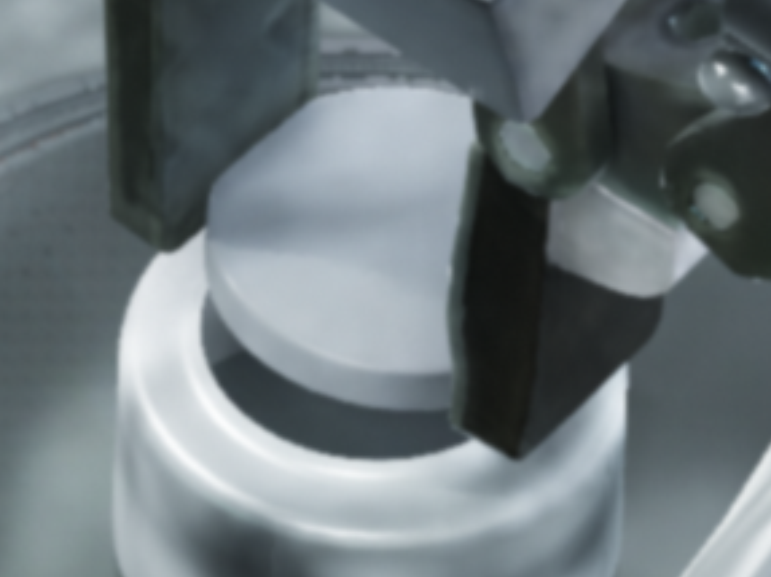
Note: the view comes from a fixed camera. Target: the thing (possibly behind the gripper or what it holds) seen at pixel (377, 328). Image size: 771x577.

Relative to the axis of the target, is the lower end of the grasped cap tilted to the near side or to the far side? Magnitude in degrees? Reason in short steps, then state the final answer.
Lower end at (401, 269)
10 mm back along its center line: (409, 189)
If it were straight, that would be at (405, 190)
The difference has a component of 1.7 px to the far side
At about 8.41 px/mm, that's 1.7 / 8.41 = 0.2 mm
Its tail end leans asin(0.2 / 10) = 1° that way, so its lower end points to the near side
Answer: near side, 1°
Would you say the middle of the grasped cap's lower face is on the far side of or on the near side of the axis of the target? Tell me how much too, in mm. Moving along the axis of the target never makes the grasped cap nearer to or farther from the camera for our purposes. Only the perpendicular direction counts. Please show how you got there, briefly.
Lower end at (401, 269), target at (377, 328)
Gap along the axis ≈ 5.3 mm
Pushed straight on, it lands at (398, 310)
Its miss has a component of 20.0 px to the far side
Scale that way ≈ 8.42 px/mm
Offset = 20.0 / 8.42 = 2.4 mm
Answer: far side, 2.4 mm
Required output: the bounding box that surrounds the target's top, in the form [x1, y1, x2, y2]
[191, 194, 563, 469]
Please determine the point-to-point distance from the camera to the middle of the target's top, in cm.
57.3 cm
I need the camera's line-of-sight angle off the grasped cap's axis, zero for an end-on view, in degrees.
44°
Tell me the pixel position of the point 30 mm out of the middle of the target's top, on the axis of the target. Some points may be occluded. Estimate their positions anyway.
(390, 91)
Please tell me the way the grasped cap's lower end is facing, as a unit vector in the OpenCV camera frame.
[-0.07, 0.71, 0.70]
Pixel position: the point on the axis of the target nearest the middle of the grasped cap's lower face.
(379, 287)
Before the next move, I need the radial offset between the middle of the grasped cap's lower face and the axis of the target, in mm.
3.0 mm
